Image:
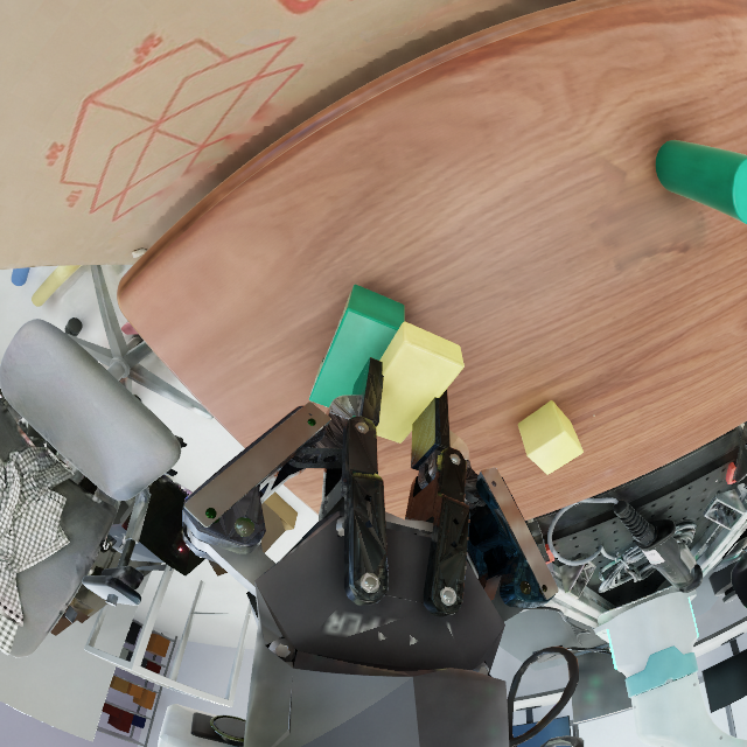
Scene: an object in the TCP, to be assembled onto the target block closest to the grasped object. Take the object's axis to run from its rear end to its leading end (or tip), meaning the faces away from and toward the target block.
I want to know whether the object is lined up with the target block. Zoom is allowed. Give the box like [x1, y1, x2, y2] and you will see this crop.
[220, 180, 560, 520]
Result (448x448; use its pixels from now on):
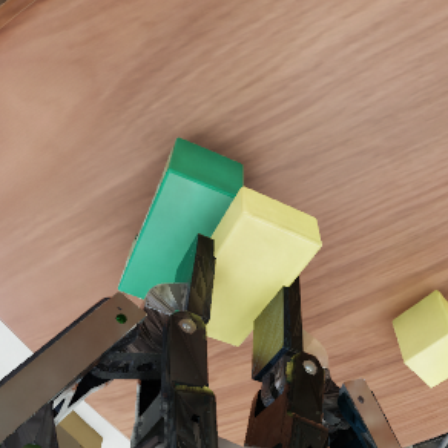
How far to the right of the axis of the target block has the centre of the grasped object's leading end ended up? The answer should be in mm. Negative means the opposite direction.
24.6
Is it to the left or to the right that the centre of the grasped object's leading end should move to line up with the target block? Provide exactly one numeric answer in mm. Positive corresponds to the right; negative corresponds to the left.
-24.6
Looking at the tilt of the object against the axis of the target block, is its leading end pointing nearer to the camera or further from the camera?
Nearer
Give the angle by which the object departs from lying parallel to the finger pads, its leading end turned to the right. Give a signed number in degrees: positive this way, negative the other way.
0
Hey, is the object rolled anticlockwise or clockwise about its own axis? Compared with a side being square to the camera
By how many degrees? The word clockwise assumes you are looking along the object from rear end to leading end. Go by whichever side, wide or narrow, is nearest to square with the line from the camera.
25 degrees clockwise
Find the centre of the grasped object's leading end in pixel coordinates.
(240, 260)
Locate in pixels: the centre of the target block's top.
(175, 248)
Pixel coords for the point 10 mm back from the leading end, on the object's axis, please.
(239, 279)
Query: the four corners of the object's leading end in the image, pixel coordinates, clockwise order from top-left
(242, 184), (317, 217), (238, 319), (173, 296)
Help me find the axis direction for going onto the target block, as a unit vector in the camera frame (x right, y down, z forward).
[0.07, -0.58, 0.81]
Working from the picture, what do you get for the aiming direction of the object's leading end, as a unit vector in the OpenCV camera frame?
[0.09, -0.67, 0.74]
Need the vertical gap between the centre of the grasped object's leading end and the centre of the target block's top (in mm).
5.4
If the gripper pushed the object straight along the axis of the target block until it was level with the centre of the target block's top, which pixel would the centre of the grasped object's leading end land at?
(240, 251)
